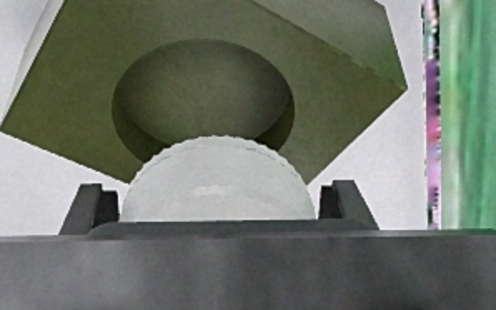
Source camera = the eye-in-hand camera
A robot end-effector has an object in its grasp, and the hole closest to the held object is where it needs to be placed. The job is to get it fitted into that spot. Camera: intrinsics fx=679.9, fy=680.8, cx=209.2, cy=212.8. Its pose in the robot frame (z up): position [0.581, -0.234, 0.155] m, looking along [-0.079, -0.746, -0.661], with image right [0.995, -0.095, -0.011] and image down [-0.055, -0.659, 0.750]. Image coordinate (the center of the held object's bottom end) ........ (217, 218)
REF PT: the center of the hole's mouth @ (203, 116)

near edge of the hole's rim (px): (203, 38)
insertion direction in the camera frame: [0.01, -0.75, 0.66]
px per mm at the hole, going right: 4.3
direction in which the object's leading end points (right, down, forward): [-0.01, -0.57, 0.82]
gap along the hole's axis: 30.6 mm

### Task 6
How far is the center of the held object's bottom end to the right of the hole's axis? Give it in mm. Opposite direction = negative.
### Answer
3.4

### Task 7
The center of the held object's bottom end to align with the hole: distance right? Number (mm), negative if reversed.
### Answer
-3.4

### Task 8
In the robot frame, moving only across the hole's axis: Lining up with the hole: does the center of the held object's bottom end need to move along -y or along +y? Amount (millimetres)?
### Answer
1.0 mm +y

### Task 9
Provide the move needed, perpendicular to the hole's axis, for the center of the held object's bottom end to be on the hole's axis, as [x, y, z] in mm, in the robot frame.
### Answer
[-3.3, 1.0, 0.0]

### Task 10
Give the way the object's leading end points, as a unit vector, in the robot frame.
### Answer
[-0.04, -0.24, -0.97]

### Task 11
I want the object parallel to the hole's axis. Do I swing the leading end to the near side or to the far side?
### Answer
near side

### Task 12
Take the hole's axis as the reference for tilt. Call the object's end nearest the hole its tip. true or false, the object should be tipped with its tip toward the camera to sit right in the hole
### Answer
true

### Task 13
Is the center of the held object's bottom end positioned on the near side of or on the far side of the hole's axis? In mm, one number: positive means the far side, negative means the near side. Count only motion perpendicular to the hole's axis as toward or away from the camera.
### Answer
0.7

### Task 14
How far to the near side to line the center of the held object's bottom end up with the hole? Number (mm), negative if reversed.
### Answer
0.7
